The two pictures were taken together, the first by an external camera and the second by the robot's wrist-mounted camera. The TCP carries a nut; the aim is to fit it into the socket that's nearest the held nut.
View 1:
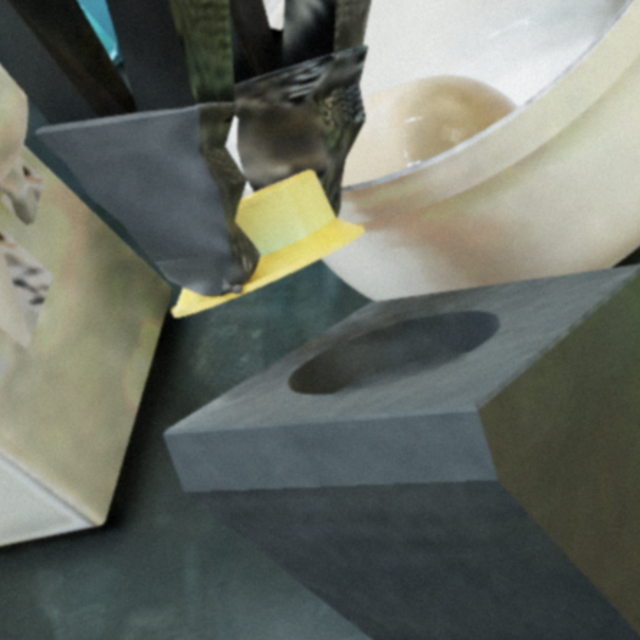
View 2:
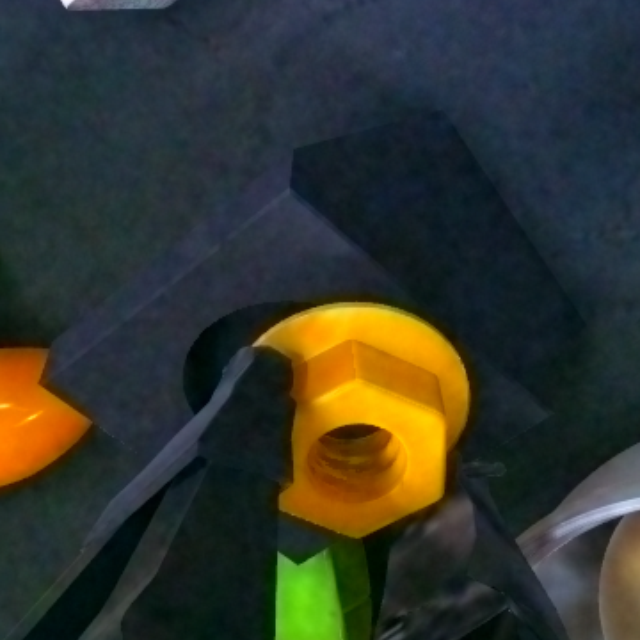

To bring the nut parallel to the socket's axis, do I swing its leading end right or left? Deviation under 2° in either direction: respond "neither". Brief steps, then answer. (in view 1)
Leading end at x=269, y=272
10 mm back along its center line: x=243, y=216
If it were straight, that would be at x=250, y=214
The difference has a component of 7.3 px left
At about 6.15 px/mm, that's 7.3 / 6.15 = 1.2 mm
Its back end leans asin(1.2 / 10) = 7° that way, so its leading end points right
=> Left
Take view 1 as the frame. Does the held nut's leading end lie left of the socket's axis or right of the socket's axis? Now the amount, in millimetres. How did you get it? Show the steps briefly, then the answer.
Leading end at x=269, y=272, socket at x=394, y=350
Gap along the axis ≈ 17.1 mm
Pushed straight in, it lands at x=301, y=368
Its miss has a component of 93.7 px left
Scale that way ≈ 6.02 px/mm
Offset = 93.7 / 6.02 = 15.6 mm
=> Left, 15.6 mm
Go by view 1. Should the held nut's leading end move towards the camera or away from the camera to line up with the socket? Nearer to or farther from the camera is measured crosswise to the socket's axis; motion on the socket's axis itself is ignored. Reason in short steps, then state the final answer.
View 1: leading end at x=269, y=272, socket at x=394, y=350
View 2: leading end at x=349, y=401, socket at x=293, y=386
Let g be the gap along the axis, d the offset away from view 1's camera, and s the offset to the right in view 1
s ≈ -15.6 mm
In view 1 it looks 18.3 mm out along the axis: 0.97 g + 0.24 d + 0.01 s = 18.3
In view 2 it looks 8.3 mm across the axis (right is positive): 1.0 d - 0.04 s = 8.3
Solving: g = 17.1 mm, d = 7.7 mm
=> Towards
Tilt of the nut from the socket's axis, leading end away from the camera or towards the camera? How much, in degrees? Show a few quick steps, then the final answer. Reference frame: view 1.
If it were straight, the nut would be seen about 81° from end-on
It's seen about 85° from end-on
Its back end leans 85 - 81 = 4° away from the camera, so its leading end points towards the camera
=> Towards, 4°
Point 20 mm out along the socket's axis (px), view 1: x=358, y=234
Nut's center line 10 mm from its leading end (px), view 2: x=355, y=451
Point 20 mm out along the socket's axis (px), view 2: x=285, y=485
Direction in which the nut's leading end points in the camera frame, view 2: [-0.04, -0.41, 0.91]
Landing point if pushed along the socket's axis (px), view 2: x=351, y=320
